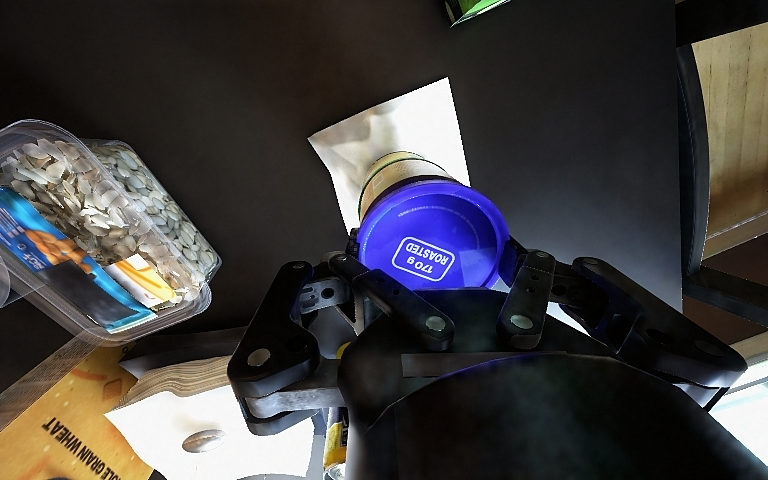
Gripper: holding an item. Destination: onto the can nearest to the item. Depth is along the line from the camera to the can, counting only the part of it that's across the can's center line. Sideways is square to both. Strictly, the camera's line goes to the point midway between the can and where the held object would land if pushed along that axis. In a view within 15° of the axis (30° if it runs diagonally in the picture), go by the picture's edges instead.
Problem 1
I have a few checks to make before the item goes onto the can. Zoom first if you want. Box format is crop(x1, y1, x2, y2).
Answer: crop(300, 100, 530, 330)
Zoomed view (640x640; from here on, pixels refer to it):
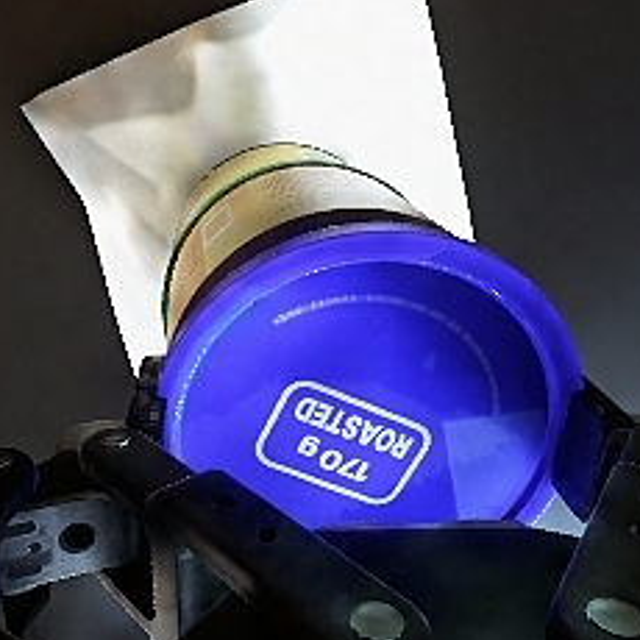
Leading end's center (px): (359, 426)
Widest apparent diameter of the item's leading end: 421 px
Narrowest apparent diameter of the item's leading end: 356 px
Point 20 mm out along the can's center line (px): (362, 427)
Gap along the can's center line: 17.2 mm
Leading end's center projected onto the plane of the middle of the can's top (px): (343, 391)
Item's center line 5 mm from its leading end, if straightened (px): (364, 438)
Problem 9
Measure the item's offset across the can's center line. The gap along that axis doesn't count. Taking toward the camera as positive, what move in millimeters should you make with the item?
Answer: 1.2 mm
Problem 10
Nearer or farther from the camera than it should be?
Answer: farther
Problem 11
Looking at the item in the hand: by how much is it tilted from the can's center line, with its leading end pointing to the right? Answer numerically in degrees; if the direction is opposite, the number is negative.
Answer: +3
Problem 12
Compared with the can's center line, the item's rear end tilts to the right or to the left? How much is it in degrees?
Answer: 3° left
